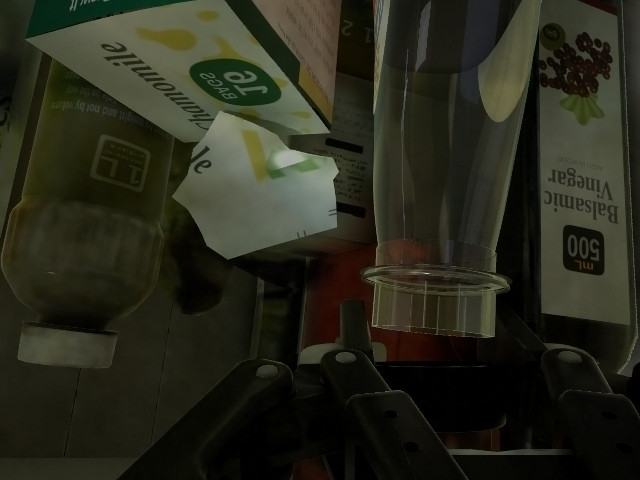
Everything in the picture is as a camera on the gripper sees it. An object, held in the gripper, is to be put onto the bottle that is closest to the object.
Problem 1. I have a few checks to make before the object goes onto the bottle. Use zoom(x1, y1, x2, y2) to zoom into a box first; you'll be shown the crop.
zoom(290, 200, 550, 460)
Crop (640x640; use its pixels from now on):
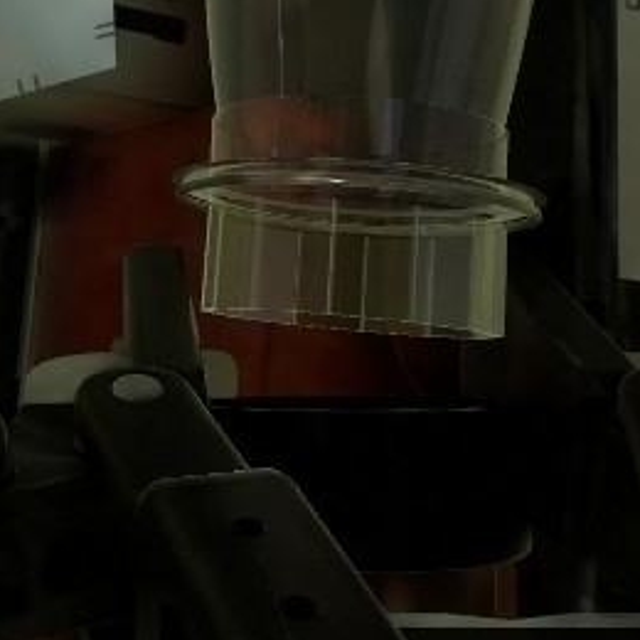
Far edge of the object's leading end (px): (345, 394)
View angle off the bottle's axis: 87°
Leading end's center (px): (345, 401)
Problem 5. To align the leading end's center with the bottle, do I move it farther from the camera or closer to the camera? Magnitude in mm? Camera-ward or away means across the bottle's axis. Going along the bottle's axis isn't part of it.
Hard to tell from this view: somewhere between 19 mm closer and 4 mm farther. I'd look again from closer, or from another side.
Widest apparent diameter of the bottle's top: 301 px
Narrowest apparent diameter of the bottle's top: 15 px
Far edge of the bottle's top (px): (345, 330)
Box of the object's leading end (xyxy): [173, 394, 528, 410]
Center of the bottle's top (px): (345, 323)
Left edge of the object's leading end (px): (173, 399)
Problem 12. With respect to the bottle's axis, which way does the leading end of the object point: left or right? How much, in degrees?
Left, 5°
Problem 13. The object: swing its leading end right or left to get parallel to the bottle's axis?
Right
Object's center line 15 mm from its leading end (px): (351, 535)
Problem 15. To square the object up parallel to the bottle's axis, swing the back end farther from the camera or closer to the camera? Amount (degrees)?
Closer, 2°
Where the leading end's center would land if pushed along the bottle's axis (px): (350, 324)
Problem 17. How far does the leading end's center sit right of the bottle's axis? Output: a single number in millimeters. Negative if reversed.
1
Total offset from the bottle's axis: 2 mm
